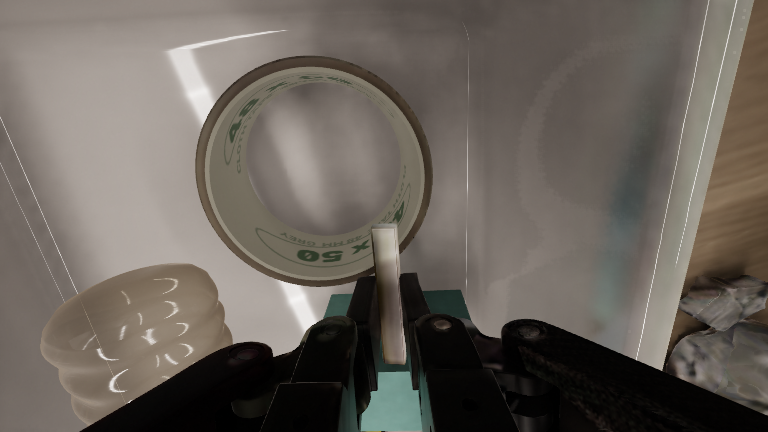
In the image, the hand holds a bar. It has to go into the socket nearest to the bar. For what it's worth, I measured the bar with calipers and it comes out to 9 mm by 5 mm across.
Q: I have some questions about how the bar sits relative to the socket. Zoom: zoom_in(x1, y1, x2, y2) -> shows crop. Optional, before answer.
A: zoom_in(340, 290, 470, 420)
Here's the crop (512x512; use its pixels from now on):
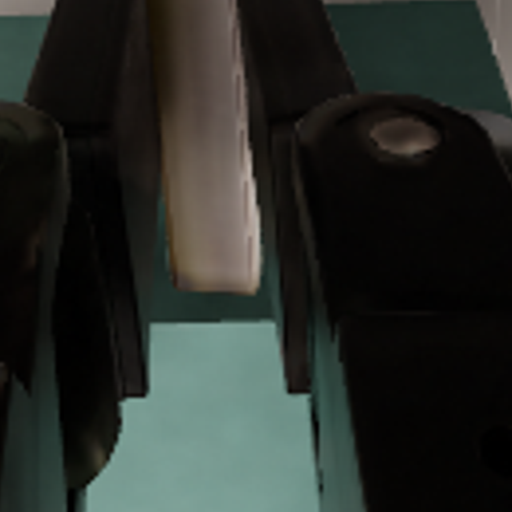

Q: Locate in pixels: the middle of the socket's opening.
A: (214, 252)

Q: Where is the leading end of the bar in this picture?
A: (217, 276)

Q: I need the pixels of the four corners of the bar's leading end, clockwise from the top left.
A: (177, 256), (262, 261), (258, 297), (170, 292)

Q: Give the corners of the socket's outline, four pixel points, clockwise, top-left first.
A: (168, 233), (261, 230), (262, 272), (165, 275)

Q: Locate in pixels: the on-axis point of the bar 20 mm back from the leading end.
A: (203, 116)

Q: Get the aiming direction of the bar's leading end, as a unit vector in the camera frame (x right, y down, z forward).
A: [0.08, 0.94, 0.33]

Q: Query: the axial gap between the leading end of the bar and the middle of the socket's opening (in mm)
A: 2.4

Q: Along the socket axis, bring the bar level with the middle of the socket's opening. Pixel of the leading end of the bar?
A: (218, 295)

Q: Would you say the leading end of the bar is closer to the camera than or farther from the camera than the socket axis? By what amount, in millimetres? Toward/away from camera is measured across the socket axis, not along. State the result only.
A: 6.1 mm closer

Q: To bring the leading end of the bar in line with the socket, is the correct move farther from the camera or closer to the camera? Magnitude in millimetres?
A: 6.1 mm farther

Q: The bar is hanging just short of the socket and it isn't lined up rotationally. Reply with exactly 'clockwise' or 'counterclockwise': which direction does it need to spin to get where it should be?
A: counterclockwise

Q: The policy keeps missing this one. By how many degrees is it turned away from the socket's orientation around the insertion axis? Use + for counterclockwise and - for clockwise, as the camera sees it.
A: -7°

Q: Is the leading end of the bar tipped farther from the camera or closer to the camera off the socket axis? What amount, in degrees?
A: 1° farther

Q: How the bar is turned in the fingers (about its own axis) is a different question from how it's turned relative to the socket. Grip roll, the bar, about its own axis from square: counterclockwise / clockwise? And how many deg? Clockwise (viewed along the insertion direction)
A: 8° clockwise

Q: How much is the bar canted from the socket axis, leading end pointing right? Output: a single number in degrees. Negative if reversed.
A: 1

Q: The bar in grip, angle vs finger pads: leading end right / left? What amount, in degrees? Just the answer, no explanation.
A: 0°

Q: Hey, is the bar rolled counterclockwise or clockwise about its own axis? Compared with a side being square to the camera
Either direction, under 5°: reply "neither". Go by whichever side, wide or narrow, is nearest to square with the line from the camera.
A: clockwise
